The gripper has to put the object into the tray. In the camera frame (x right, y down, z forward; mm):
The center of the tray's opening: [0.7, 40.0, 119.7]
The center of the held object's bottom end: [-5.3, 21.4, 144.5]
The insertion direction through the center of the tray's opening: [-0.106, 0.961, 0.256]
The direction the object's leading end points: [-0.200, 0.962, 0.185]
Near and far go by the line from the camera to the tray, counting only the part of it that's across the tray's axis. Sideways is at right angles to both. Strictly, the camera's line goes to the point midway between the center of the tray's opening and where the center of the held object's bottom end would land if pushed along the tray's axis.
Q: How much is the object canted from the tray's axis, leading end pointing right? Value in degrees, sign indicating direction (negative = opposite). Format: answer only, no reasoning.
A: -5

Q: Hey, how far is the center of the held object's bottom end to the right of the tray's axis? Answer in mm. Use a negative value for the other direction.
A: -8

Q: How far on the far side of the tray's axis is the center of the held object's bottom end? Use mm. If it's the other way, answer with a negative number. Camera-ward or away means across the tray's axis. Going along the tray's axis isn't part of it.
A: 28

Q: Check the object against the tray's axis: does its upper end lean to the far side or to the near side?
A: Far side
